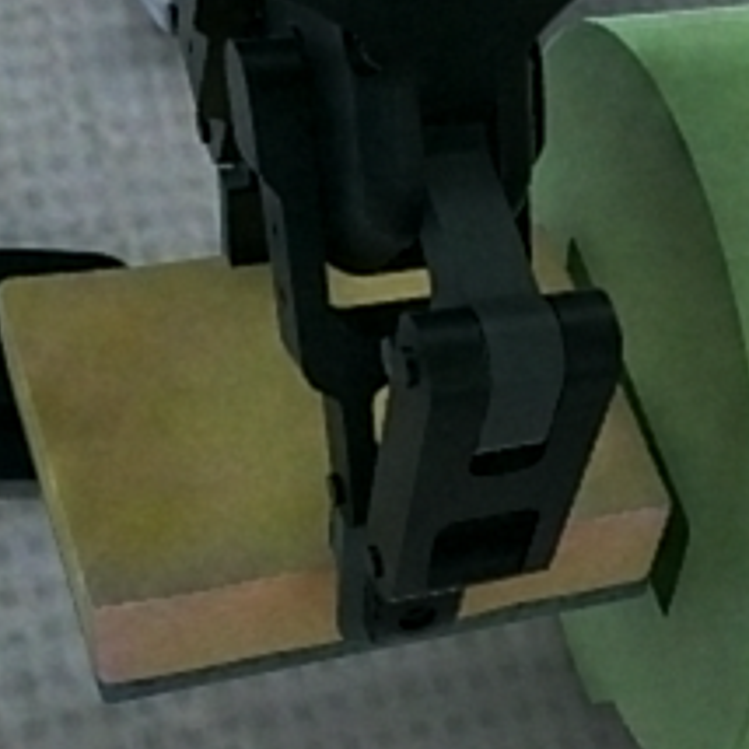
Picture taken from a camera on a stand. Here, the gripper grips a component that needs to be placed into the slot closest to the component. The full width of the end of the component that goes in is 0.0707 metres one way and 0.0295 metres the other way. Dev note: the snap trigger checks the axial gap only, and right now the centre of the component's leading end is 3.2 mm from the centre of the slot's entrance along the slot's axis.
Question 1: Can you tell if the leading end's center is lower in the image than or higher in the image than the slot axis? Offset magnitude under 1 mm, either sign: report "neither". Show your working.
Leading end at [598, 405], slot at [618, 425]
Gap along the axis ≈ 3.2 mm
Pushed straight in, it lands at [614, 403]
Its miss has a component of 22.8 px up in the image
Scale that way ≈ 5.4 px/mm
Offset = 22.8 / 5.4 = 4.2 mm
Final answer: higher
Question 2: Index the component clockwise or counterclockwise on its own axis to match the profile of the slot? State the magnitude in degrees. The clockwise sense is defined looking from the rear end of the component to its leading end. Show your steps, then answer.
Across its leading end, its midline runs from [537, 270] to [663, 552]
Matched to the slot, that would run from [538, 269] to [662, 553]
So it's rolled about 1° counterclockwise
Final answer: clockwise, 1°
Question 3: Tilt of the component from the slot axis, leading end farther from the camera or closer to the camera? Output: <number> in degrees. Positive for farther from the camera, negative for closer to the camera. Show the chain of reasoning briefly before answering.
If it were straight, the component would be seen about 73° from end-on
It's seen about 70° from end-on
Its rear end leans 73 - 70 = 3° closer to the camera, so its leading end points farther from the camera
Final answer: 3
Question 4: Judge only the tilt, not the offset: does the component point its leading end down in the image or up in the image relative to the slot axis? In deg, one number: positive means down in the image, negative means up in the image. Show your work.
Leading end at [598, 405]
50 mm back along its center line: [339, 445]
If it were straight, that would be at [336, 447]
The difference has a component of 1.1 px up in the image
At about 5.73 px/mm, that's 1.1 / 5.73 = 0.2 mm
Its rear end leans asin(0.2 / 50) = 0° that way
Final answer: 0
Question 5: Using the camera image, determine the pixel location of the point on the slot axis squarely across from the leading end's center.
[602, 428]
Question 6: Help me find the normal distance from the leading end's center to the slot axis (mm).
4.2 mm
